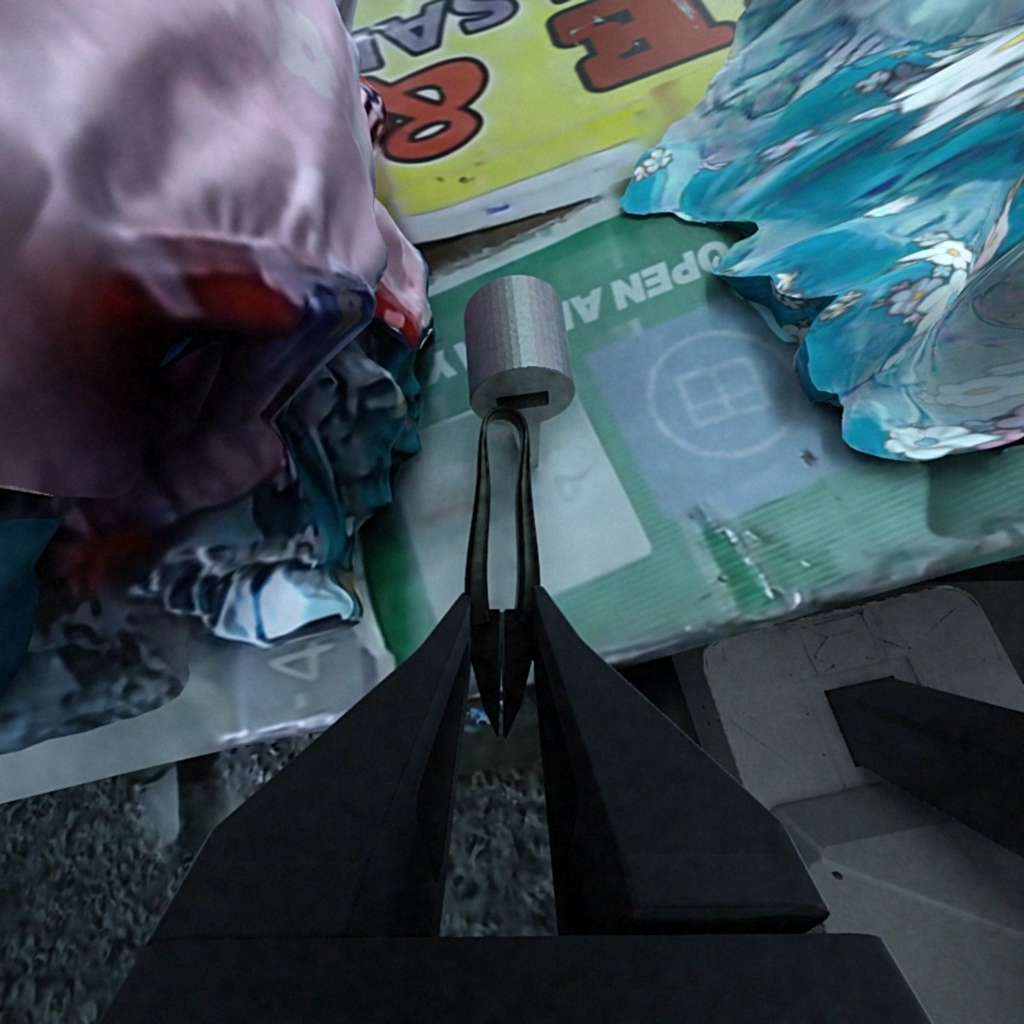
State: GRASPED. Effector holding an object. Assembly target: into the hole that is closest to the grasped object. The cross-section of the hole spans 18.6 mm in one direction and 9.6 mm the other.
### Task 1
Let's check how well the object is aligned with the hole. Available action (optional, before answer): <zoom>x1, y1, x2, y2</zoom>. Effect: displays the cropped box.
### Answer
<zoom>350, 290, 610, 550</zoom>
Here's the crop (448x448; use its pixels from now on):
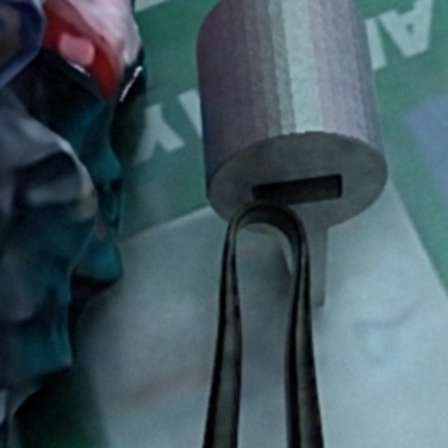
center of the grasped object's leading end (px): (265, 208)
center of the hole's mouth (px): (297, 192)
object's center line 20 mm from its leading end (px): (264, 298)
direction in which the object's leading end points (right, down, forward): [0.00, -0.97, 0.23]
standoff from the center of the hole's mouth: 1.9 mm
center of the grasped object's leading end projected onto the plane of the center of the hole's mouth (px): (264, 200)
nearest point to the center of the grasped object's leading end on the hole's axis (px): (298, 200)
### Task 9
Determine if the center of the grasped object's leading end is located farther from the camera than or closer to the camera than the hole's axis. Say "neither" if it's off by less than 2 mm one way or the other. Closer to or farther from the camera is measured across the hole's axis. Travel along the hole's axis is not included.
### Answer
neither
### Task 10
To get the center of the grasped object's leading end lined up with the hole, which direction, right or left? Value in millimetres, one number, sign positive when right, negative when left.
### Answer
7.1
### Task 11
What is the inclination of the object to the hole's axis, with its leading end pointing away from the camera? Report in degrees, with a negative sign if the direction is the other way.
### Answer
0
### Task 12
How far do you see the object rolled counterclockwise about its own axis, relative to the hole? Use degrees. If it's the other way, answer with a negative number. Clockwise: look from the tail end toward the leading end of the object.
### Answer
-17
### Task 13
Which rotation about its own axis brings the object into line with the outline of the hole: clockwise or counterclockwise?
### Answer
counterclockwise
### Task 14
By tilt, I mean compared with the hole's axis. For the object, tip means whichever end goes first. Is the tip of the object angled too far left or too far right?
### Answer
Too far right
